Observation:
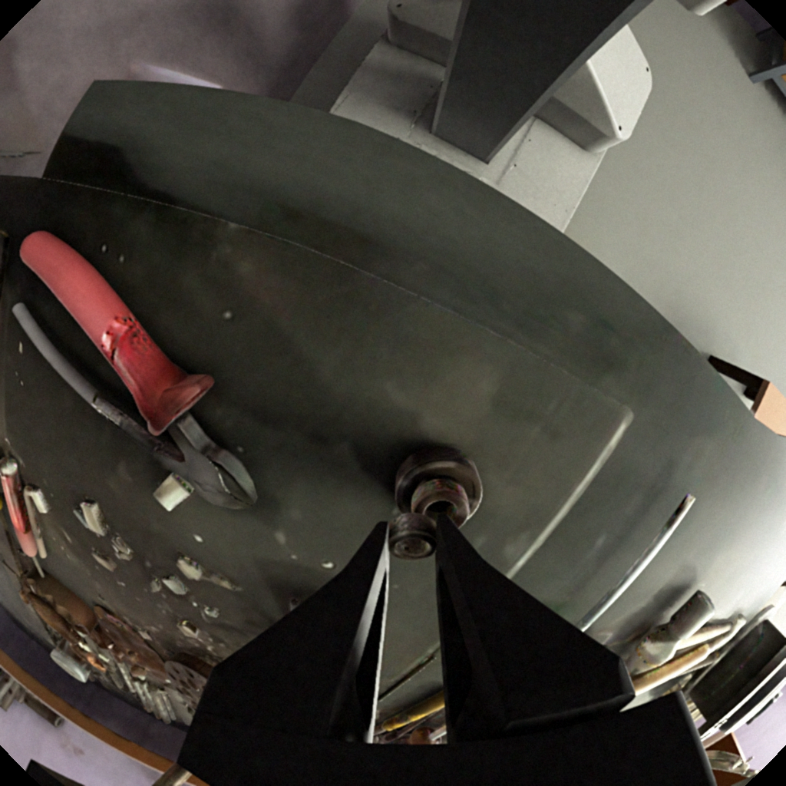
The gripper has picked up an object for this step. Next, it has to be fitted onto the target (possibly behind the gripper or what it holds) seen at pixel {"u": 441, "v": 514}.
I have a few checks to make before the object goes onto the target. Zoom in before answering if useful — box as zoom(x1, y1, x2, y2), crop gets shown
zoom(330, 420, 500, 590)
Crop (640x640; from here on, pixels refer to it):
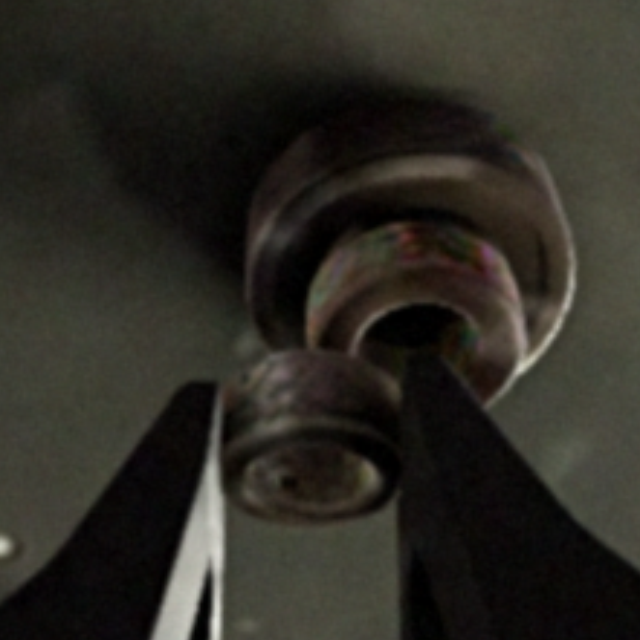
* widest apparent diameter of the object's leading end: 185 px
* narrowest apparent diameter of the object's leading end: 109 px
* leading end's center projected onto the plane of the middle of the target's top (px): [309, 386]
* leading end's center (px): [310, 400]
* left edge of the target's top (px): [308, 366]

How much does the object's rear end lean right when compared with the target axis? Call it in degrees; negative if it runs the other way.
-1.9
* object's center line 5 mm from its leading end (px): [310, 446]
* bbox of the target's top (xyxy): [309, 270, 527, 435]

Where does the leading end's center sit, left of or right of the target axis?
left

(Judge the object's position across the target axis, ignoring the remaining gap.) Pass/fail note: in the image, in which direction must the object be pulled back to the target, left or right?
Right
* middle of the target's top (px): [418, 356]
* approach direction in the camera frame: [0.02, -0.35, 0.94]
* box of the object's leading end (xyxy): [217, 343, 402, 452]

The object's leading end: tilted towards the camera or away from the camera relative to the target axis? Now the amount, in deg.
11.4° towards

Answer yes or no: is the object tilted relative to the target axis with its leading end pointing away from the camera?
no

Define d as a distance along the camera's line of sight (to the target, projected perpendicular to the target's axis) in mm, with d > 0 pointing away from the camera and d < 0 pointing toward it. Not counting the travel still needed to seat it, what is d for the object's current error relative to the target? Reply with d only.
2.3

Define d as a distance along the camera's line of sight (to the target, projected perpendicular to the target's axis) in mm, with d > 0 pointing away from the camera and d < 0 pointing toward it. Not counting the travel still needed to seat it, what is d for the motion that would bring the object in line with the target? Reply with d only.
-2.3
